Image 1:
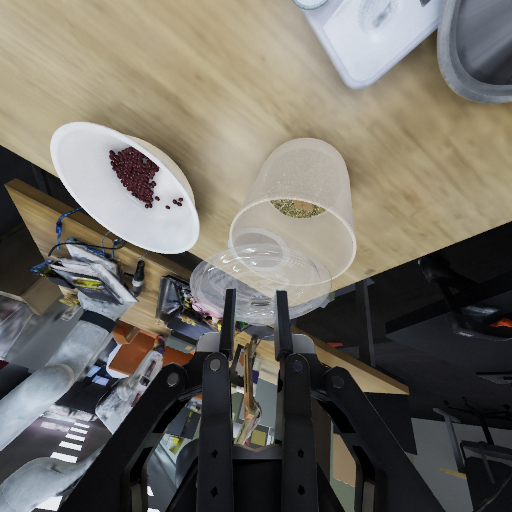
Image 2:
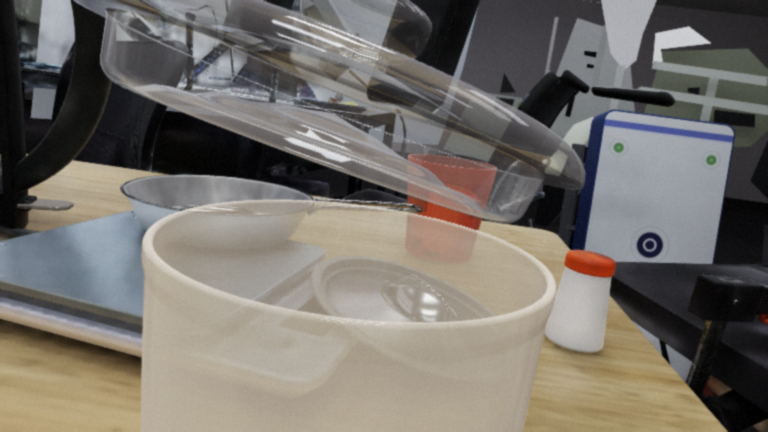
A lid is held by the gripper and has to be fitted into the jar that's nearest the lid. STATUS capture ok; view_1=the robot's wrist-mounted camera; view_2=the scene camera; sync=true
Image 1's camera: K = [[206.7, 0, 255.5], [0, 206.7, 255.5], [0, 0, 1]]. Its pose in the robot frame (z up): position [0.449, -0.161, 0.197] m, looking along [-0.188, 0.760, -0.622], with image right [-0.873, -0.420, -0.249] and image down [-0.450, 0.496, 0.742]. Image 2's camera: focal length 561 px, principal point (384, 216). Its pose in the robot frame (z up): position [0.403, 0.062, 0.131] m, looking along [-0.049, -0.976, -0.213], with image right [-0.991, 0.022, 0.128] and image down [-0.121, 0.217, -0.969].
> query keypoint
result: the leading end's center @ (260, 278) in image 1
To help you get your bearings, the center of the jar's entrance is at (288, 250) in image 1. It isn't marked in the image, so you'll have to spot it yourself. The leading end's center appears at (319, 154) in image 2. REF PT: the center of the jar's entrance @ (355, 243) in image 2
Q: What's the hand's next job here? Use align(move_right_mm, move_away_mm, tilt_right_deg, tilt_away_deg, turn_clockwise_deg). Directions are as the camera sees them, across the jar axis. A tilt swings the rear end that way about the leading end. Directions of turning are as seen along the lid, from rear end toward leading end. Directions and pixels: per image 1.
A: align(14.1, -12.2, -14, 1, 0)
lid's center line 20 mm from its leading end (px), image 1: (260, 304)
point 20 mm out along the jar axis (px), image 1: (283, 272)
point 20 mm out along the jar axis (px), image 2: (366, 155)
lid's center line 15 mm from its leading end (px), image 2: (346, 78)
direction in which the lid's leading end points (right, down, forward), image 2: [-0.34, 0.93, 0.10]
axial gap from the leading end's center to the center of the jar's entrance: 20.9 mm
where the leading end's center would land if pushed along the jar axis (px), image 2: (308, 260)
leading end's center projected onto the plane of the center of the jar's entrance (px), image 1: (266, 256)
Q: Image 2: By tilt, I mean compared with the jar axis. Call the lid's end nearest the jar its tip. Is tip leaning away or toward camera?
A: toward
